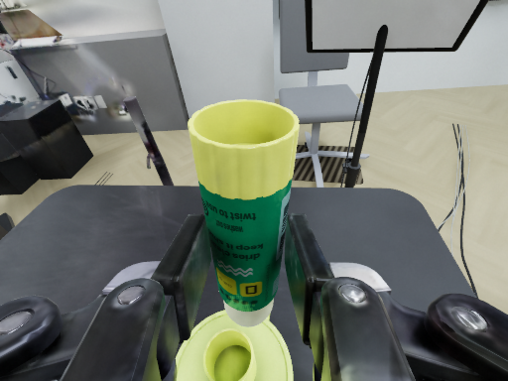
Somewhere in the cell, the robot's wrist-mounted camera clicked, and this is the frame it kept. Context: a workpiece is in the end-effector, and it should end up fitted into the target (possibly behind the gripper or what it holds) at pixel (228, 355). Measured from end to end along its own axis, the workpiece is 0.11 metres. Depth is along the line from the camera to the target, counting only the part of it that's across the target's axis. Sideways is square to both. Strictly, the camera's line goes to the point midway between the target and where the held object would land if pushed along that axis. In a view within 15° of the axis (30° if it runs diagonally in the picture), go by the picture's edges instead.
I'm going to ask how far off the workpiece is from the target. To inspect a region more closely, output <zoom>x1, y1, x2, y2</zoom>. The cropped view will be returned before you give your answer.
<zoom>90, 81, 390, 381</zoom>
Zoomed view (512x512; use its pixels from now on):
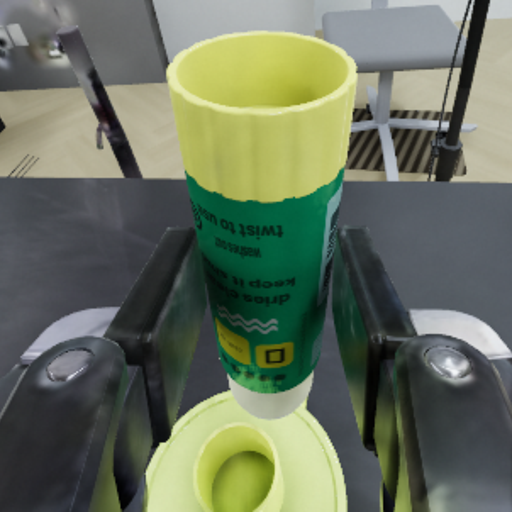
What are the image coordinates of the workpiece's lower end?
(270, 380)
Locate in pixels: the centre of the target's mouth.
(236, 468)
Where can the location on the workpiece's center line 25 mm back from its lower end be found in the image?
(269, 341)
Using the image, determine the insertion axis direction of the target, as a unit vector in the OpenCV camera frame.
[0.08, 0.75, 0.66]
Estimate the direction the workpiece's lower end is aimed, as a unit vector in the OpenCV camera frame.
[0.00, 0.76, 0.65]
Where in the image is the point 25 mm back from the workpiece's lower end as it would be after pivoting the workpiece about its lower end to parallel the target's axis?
(263, 342)
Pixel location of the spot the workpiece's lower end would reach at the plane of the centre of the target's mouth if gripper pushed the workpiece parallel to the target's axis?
(278, 418)
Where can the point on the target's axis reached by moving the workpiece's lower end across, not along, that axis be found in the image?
(220, 436)
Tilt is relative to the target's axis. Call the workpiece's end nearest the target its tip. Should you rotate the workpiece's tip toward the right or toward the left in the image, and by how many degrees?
Toward the right, 4°
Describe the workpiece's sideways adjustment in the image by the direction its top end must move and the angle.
Left, 4°
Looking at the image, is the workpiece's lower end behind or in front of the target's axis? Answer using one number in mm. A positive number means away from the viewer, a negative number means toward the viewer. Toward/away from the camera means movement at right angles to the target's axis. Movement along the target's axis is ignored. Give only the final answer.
10
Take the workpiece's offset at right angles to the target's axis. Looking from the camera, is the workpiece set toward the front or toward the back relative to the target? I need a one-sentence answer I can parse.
It is set toward the back.
